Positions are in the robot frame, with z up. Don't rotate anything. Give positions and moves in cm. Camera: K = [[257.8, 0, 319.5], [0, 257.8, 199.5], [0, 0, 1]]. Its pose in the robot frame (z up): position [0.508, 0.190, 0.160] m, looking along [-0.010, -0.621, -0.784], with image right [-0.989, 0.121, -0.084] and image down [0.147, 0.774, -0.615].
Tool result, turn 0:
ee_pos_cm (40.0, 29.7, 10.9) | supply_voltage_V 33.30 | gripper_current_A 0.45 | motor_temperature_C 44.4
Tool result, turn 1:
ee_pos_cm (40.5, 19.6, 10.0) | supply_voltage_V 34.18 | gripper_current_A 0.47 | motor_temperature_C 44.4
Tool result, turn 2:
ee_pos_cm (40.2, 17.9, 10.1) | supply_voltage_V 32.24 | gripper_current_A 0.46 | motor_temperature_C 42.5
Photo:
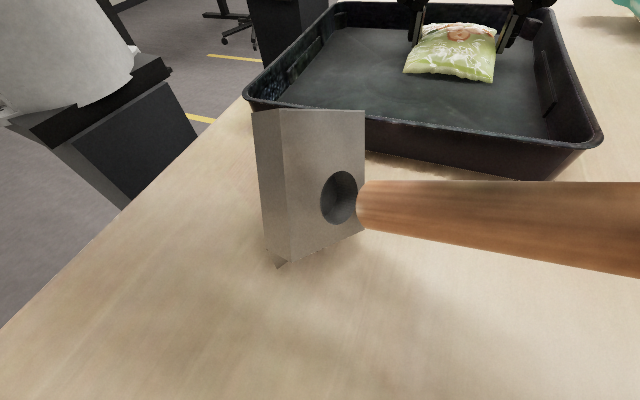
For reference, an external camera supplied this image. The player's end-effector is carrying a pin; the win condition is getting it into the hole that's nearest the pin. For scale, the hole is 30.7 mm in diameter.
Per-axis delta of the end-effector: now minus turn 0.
(0.2, -11.8, -0.8)
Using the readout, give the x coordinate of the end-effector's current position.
40.2 cm
